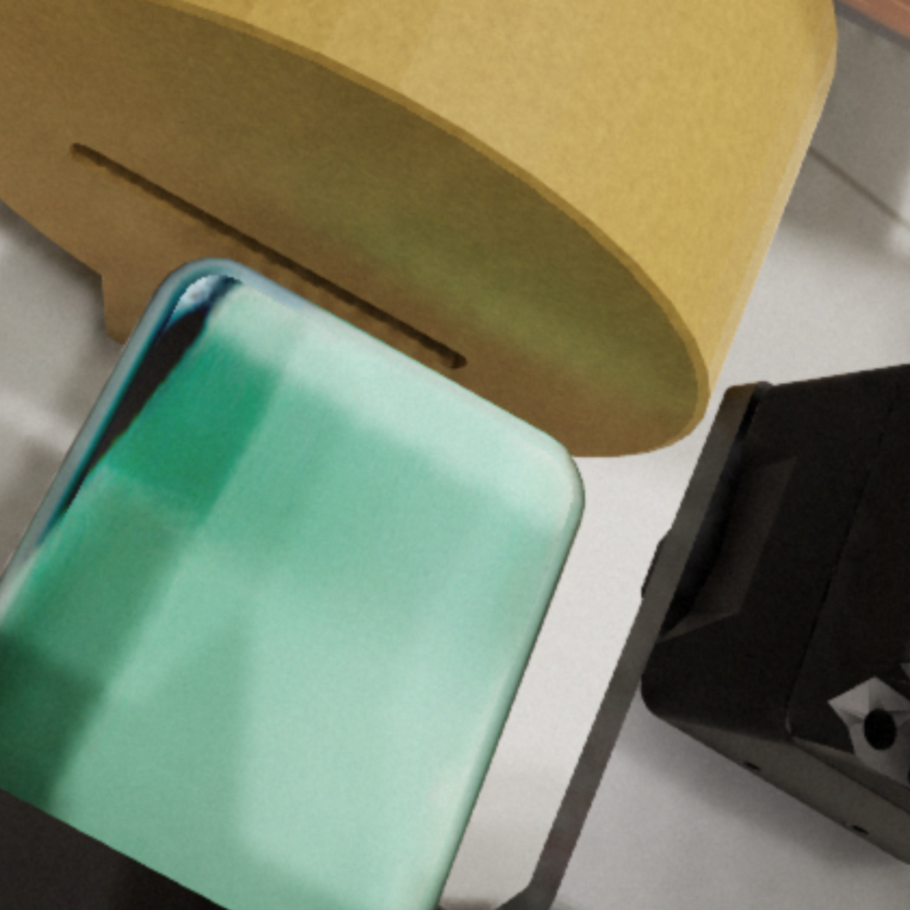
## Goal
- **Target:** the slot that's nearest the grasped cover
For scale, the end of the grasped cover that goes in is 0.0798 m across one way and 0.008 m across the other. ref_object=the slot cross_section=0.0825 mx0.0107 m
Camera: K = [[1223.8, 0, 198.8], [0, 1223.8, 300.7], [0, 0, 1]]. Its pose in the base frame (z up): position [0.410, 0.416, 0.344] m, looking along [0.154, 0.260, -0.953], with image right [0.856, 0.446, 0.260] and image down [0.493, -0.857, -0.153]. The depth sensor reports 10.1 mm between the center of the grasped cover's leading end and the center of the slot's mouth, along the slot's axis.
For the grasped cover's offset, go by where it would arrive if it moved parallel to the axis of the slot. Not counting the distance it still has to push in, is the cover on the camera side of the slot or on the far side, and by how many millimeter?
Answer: On the camera side, 14.5 mm.

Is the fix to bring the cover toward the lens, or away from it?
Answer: Away from the lens, 14.5 mm.

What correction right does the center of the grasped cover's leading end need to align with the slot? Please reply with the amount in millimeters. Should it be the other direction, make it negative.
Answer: -26.4

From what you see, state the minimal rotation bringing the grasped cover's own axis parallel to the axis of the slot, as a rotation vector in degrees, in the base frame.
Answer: [4, 0, 1]

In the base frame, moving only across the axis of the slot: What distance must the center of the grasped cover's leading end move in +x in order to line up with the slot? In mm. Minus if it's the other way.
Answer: -21.8

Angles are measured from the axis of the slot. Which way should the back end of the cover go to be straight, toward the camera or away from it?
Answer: Away from the camera, by 4.2°.

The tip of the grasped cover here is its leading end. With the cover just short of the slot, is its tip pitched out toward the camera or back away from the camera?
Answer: Back away from the camera

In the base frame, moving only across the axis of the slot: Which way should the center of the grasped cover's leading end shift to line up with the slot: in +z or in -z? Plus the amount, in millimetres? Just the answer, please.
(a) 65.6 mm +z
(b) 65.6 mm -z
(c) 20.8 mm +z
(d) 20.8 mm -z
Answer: d

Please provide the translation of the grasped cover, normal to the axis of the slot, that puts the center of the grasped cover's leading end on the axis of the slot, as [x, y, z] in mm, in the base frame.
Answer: [-21.8, 0.0, -20.8]

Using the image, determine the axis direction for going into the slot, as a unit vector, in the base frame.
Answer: [0.00, 1.00, 0.00]

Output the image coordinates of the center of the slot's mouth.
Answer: (269, 258)

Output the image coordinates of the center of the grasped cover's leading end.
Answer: (394, 351)

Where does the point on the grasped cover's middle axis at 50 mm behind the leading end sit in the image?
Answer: (267, 630)

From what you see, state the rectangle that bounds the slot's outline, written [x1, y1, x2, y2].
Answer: [68, 143, 467, 369]

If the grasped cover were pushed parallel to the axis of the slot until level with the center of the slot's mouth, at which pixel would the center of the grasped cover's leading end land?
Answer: (418, 300)
